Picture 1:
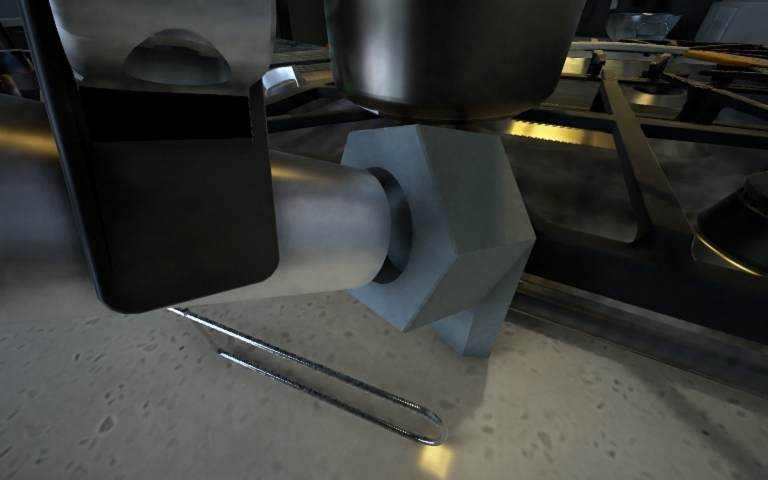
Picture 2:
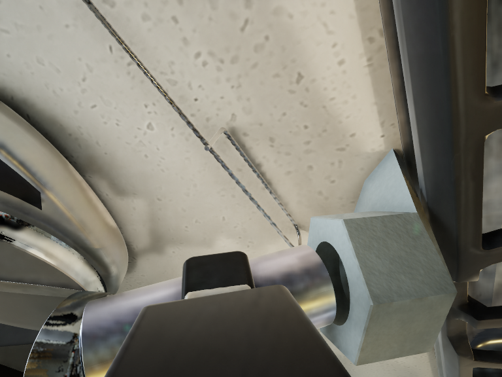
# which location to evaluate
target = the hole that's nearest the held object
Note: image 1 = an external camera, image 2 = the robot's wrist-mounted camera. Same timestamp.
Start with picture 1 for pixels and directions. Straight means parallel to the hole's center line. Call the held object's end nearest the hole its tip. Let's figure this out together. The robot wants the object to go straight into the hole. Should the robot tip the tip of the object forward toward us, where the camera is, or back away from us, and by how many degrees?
Forward toward us, 5 degrees.

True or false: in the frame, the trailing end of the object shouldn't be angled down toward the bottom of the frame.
False

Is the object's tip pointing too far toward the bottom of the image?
Yes

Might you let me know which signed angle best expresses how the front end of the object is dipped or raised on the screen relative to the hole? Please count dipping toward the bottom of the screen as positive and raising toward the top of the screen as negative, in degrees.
+7°
